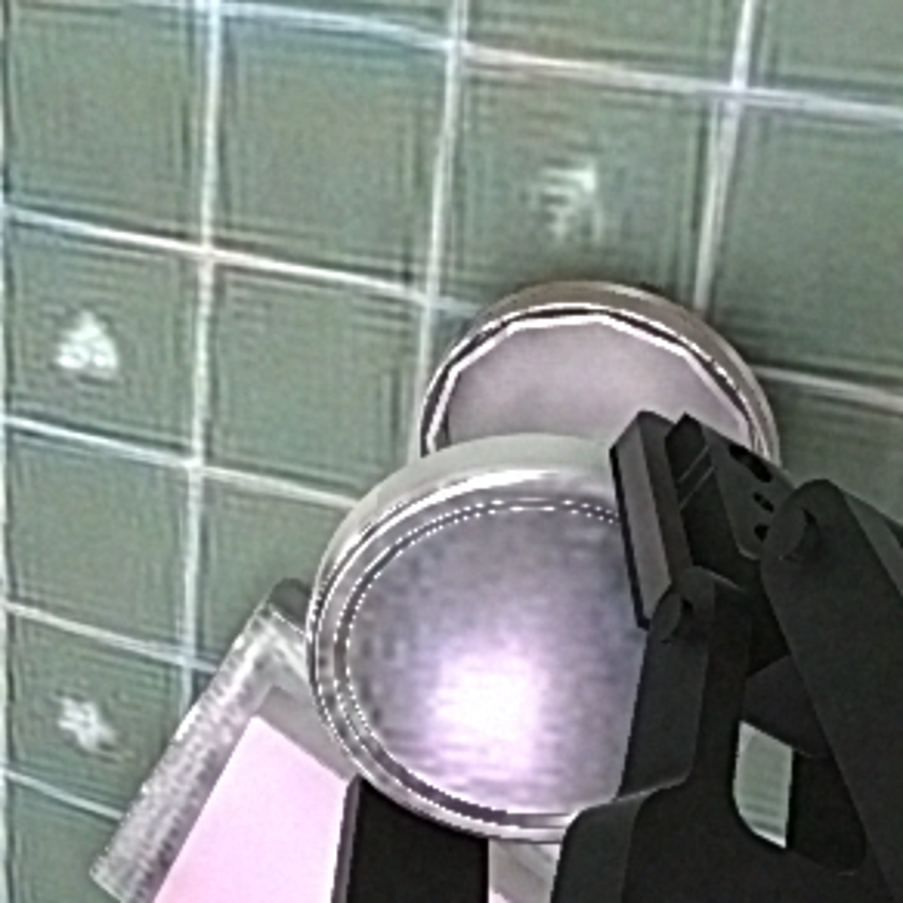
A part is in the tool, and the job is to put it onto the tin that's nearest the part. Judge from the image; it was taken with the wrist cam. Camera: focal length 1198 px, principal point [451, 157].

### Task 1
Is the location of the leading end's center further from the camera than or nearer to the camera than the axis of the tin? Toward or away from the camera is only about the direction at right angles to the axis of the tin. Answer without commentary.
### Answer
further
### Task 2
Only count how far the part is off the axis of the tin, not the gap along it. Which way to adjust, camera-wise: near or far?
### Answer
Near.
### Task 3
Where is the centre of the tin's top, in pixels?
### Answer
[586, 471]
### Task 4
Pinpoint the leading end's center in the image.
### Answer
[535, 627]
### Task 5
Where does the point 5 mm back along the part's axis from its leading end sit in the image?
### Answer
[535, 651]
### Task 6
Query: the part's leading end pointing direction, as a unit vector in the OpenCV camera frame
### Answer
[0.05, -0.33, 0.94]
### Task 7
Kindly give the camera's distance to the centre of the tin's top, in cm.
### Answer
22.2 cm
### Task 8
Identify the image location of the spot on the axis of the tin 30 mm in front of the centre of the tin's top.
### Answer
[552, 567]
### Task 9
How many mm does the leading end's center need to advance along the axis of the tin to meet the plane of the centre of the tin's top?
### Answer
39 mm
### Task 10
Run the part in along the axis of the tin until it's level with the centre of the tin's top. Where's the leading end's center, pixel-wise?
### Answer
[583, 491]
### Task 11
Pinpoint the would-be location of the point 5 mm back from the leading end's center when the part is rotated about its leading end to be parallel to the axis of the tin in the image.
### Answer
[527, 648]
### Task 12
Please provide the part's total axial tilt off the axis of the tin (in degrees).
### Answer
14
